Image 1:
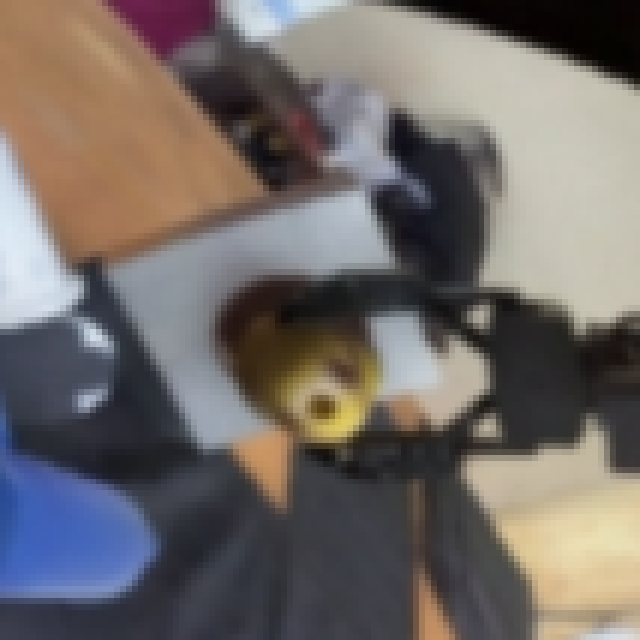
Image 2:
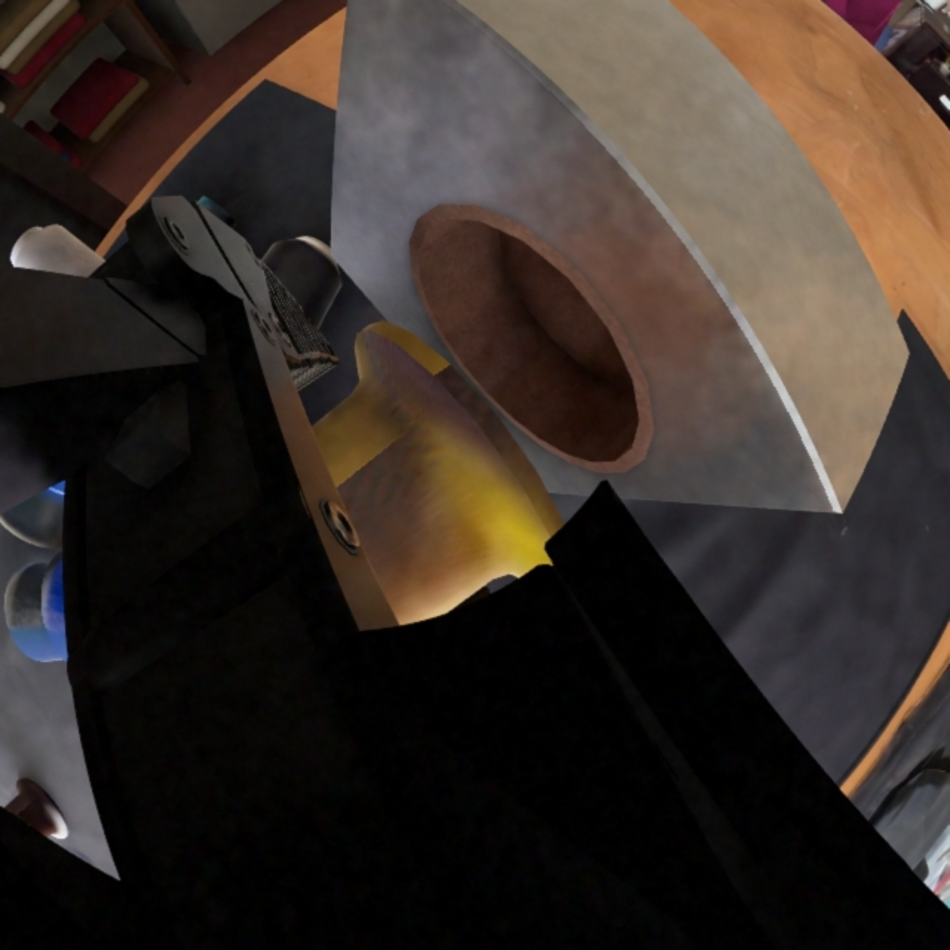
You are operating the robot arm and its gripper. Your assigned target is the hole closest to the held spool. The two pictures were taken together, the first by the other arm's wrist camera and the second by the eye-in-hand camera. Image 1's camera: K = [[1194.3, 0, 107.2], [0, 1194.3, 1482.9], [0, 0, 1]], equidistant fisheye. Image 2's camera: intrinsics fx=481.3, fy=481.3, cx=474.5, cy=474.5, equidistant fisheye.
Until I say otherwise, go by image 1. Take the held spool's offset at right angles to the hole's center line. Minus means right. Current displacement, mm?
-2.8 mm
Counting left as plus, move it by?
2.8 mm
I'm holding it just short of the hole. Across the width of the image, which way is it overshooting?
To the right.
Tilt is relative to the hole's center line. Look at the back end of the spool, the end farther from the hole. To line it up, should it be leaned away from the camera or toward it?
Away
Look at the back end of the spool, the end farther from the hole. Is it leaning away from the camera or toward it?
Toward it
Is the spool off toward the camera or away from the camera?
away from the camera
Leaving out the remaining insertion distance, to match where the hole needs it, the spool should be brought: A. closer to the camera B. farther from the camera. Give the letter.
A
